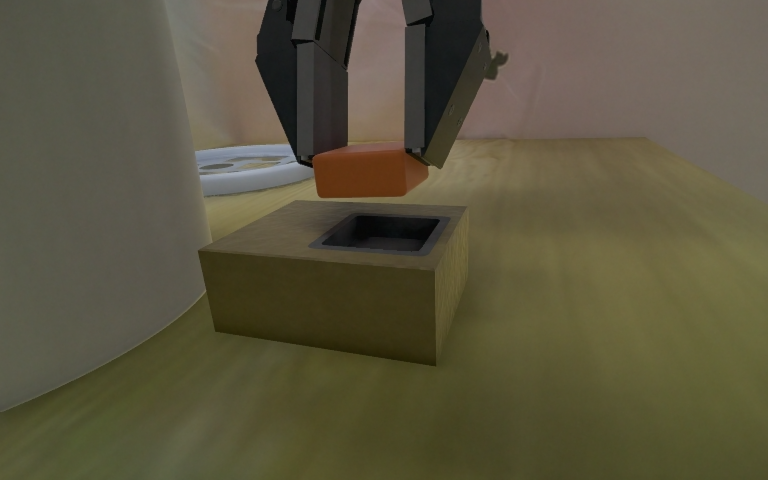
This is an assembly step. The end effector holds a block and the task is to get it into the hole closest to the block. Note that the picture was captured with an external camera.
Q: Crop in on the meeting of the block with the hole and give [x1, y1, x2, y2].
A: [290, 100, 500, 310]
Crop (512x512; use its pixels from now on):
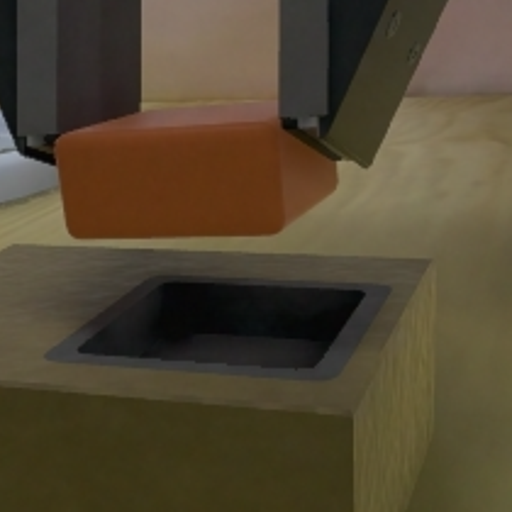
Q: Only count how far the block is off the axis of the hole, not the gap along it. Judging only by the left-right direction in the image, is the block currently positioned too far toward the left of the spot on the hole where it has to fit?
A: Yes
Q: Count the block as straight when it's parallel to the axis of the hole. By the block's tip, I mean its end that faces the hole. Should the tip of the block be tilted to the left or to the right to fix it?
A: The tip should be tilted to the left.
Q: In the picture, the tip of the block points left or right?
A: right
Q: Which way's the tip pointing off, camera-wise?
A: Toward the camera.
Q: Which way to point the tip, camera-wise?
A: Away from the camera.
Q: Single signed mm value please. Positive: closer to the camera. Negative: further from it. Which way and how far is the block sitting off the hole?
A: -4.6
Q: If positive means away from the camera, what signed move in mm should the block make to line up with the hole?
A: -4.6 mm
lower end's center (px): [210, 217]
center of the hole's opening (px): [229, 319]
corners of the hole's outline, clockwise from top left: [70, 353], [164, 280], [369, 290], [314, 370]
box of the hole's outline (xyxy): [70, 280, 369, 370]
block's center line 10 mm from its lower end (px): [202, 146]
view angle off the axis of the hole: 71°
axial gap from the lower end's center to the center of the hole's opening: 14.0 mm
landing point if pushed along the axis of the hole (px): [215, 310]
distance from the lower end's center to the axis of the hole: 5.0 mm
